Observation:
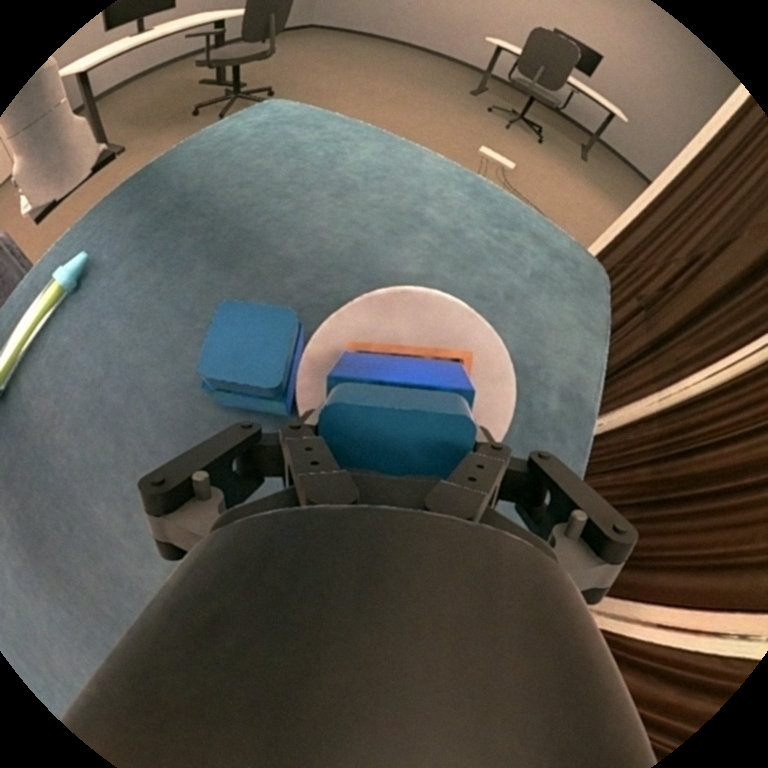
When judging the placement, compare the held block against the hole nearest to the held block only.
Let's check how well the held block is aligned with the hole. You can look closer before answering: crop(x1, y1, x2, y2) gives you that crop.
crop(270, 260, 480, 470)
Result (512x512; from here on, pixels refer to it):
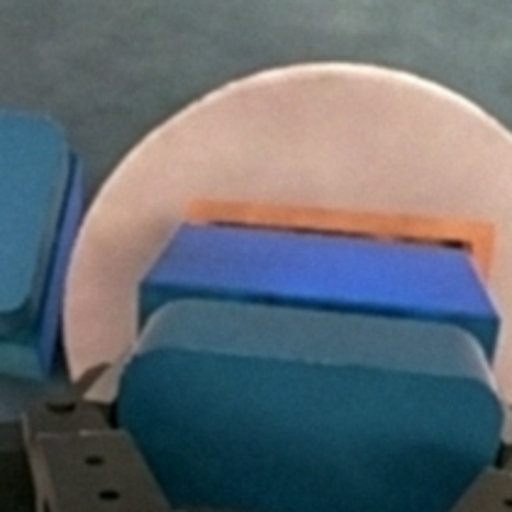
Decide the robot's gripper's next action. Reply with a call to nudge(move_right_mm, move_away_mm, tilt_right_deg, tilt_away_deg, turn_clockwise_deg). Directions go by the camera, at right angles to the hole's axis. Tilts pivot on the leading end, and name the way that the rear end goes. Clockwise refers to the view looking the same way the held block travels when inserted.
nudge(4.3, 4.5, -1, 0, -1)
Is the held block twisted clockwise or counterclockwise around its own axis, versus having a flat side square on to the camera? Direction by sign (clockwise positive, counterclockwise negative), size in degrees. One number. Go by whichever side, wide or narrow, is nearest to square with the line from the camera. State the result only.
1
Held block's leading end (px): (310, 368)
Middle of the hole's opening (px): (330, 352)
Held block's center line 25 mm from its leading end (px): (306, 423)
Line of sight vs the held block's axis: 26°
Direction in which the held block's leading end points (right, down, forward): [0.07, -0.36, 0.93]
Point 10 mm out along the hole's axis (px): (329, 370)
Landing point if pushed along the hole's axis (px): (313, 335)
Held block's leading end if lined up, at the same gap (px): (328, 387)
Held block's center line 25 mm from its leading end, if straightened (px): (305, 424)
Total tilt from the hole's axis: 1°
